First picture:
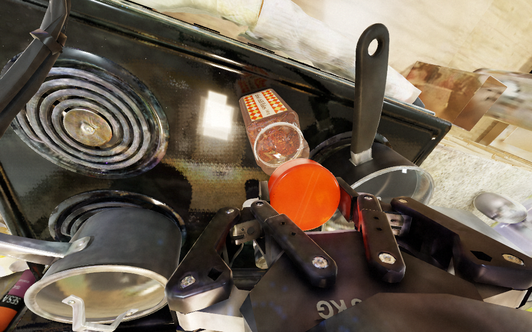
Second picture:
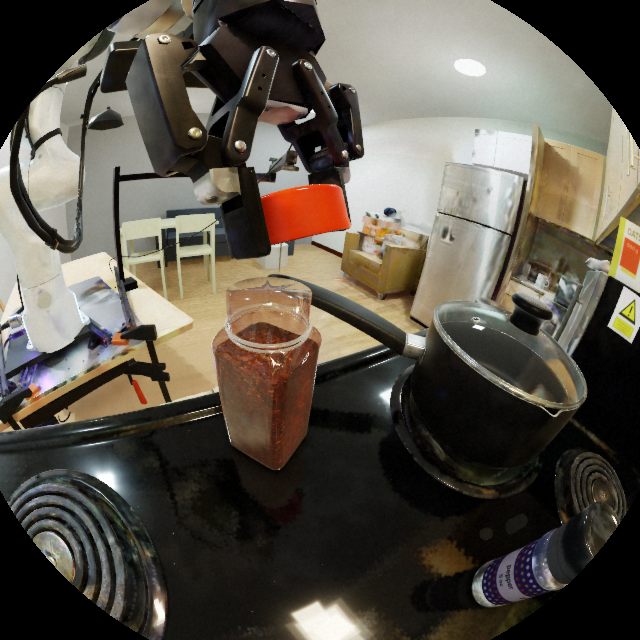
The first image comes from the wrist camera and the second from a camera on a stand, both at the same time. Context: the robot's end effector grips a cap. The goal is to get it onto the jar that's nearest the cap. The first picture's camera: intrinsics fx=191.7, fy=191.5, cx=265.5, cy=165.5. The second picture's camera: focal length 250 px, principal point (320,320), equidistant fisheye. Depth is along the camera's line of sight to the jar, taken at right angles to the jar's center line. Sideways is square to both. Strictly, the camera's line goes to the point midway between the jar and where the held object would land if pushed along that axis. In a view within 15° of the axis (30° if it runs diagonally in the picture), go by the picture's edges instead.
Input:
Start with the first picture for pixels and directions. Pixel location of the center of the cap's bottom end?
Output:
(299,189)
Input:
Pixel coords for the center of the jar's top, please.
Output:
(284,157)
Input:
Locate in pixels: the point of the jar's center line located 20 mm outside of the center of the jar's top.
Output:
(290,168)
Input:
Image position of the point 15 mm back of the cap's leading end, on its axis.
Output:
(303,196)
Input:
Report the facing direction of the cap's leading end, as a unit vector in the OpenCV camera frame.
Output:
[-0.08, -0.23, 0.97]
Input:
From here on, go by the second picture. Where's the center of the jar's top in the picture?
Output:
(269,290)
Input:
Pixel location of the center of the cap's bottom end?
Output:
(297,239)
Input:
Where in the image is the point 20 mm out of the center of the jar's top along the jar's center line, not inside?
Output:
(271,257)
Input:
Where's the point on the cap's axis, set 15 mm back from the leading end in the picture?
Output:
(291,211)
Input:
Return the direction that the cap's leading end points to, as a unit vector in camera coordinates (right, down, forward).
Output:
[0.22, 0.92, 0.32]
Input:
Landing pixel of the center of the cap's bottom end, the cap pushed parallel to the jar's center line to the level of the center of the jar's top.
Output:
(292,296)
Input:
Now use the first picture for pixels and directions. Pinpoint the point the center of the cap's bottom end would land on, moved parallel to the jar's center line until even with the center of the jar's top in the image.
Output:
(288,168)
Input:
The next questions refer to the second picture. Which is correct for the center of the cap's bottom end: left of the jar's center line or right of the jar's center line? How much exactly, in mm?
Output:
13 mm right
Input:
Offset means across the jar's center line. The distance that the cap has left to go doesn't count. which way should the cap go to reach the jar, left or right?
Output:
left
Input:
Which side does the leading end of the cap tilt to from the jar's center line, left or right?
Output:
right
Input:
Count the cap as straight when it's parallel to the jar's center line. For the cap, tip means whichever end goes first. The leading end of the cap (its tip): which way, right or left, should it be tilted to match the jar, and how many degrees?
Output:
Left, 18°
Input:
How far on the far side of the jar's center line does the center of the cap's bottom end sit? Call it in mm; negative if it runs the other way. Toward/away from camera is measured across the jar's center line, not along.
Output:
-7
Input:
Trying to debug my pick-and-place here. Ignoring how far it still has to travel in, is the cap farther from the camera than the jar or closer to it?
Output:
Closer
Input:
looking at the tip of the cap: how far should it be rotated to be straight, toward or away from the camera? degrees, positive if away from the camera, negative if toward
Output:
+12°
